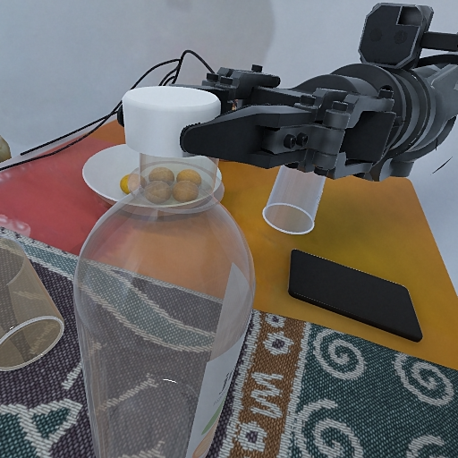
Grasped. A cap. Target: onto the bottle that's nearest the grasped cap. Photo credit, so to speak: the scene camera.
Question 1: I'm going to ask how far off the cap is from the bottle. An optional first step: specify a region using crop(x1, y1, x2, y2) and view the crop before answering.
crop(80, 60, 260, 240)
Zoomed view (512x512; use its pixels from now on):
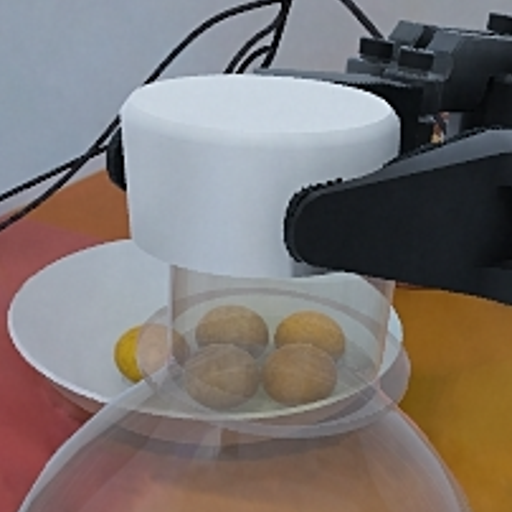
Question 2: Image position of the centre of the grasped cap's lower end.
[264, 230]
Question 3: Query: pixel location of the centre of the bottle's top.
[277, 343]
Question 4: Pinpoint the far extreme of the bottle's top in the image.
[281, 282]
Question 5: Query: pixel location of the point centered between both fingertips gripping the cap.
[193, 192]
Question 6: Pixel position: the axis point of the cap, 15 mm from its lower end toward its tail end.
[263, 105]
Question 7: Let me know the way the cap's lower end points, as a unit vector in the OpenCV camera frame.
[-0.07, 0.85, 0.53]
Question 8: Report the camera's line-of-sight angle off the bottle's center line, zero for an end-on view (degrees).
60.8°
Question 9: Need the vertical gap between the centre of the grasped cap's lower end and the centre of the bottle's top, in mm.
16.5 mm
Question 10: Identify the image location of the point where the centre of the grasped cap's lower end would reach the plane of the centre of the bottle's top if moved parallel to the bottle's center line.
[255, 346]
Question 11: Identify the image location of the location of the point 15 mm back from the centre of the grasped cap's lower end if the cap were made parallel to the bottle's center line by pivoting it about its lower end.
[274, 109]
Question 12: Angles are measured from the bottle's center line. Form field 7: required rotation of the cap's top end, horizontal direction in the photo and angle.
Right, 5.1°
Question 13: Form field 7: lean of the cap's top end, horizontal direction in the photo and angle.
Left, 5.1°
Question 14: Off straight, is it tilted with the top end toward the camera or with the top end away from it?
Top away
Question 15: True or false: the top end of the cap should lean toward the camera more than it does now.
True
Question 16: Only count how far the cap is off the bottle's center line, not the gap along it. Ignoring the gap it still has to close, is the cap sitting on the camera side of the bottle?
Yes
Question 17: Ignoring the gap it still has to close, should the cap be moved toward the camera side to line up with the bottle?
No
